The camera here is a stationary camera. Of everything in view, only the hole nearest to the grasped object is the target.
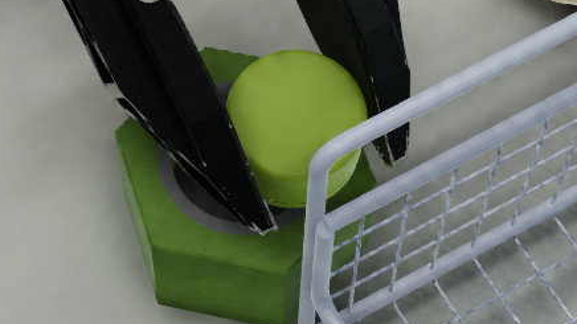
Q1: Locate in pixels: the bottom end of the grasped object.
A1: (290, 143)

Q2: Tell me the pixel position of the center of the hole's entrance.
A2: (244, 155)

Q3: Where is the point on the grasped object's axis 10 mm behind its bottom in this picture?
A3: (294, 126)

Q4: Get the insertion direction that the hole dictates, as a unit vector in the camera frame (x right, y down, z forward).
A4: [0.04, 0.45, 0.89]

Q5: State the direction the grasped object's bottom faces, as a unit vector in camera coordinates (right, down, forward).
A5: [-0.01, 0.33, 0.94]

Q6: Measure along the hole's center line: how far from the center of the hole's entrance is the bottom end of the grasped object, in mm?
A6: 5.0 mm

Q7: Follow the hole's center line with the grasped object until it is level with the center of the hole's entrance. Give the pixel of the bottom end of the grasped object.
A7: (289, 153)

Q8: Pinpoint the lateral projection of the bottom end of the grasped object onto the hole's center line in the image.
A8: (244, 145)

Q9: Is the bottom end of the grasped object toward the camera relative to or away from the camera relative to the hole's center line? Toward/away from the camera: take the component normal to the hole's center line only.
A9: Away

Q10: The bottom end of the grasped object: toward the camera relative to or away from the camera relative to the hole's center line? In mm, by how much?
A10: 0.7 mm away

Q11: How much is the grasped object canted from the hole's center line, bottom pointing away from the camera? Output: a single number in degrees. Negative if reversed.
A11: 7

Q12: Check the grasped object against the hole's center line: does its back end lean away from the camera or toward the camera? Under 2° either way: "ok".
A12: Toward

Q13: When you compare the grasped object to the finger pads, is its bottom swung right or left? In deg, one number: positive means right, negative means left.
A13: 0

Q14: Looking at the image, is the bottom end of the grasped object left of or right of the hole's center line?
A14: Right

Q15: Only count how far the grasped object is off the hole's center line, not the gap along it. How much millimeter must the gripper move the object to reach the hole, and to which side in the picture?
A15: 9.8 mm to the left

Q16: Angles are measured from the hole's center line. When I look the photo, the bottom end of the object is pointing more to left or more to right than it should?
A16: left

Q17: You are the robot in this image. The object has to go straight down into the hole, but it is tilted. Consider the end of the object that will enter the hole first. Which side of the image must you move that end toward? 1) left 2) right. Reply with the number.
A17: 2
